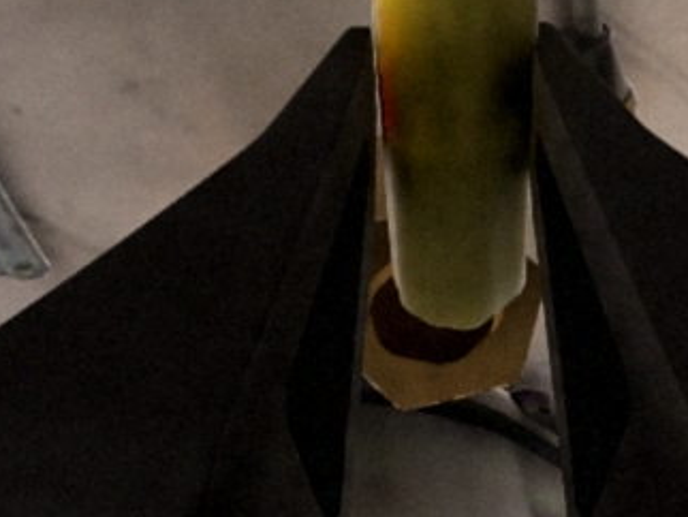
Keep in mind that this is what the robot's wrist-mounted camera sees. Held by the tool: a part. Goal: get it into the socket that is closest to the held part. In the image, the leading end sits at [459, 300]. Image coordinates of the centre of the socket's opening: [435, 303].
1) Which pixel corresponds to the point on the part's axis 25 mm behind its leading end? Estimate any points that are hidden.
[459, 193]
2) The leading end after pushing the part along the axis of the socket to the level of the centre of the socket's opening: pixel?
[458, 302]
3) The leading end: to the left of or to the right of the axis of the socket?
Right
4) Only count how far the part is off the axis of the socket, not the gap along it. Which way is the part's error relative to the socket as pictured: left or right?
Right
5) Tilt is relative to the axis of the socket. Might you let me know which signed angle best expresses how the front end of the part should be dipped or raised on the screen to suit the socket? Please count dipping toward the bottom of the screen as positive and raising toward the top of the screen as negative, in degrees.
-31°
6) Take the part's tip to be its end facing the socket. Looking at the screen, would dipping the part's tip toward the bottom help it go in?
No
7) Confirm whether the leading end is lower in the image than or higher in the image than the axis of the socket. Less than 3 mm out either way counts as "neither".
neither
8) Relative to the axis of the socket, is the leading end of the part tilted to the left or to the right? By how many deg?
3° right
